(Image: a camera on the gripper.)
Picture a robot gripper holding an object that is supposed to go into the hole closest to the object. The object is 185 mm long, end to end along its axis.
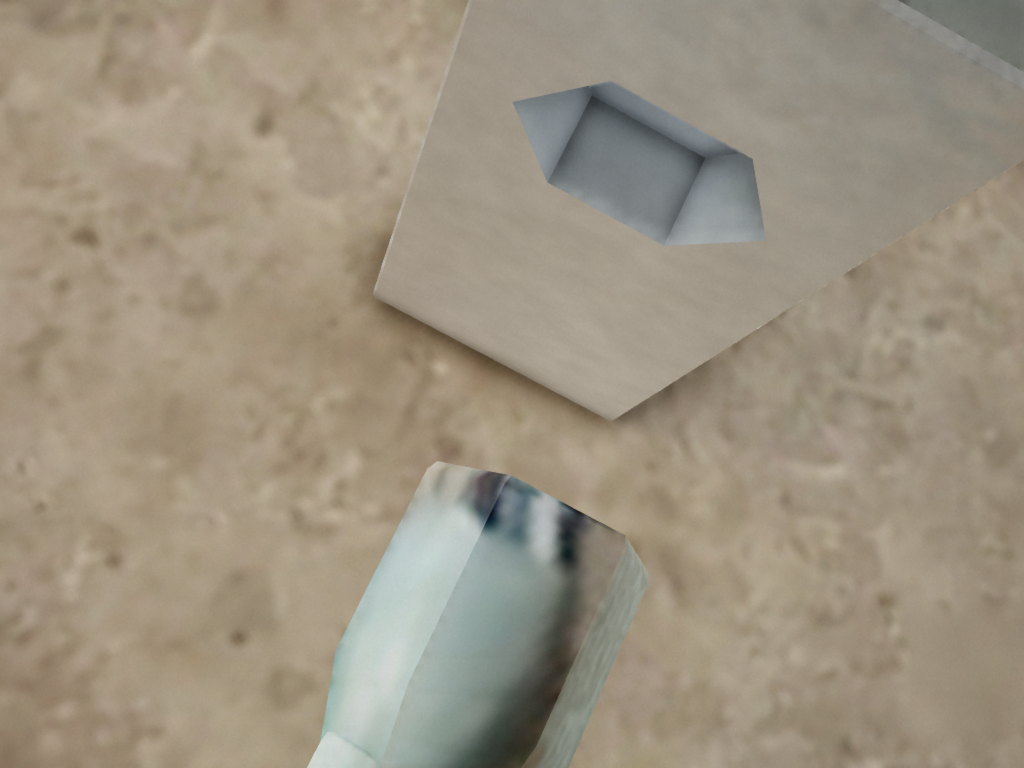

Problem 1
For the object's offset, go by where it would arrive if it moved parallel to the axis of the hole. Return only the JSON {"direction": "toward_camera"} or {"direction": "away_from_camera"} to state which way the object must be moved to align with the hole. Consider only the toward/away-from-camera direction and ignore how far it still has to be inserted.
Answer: {"direction": "toward_camera"}
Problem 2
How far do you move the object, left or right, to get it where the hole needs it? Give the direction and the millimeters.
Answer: 7 mm left
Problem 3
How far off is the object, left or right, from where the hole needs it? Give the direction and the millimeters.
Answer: 7 mm right
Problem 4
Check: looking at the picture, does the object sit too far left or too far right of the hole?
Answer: Too far right
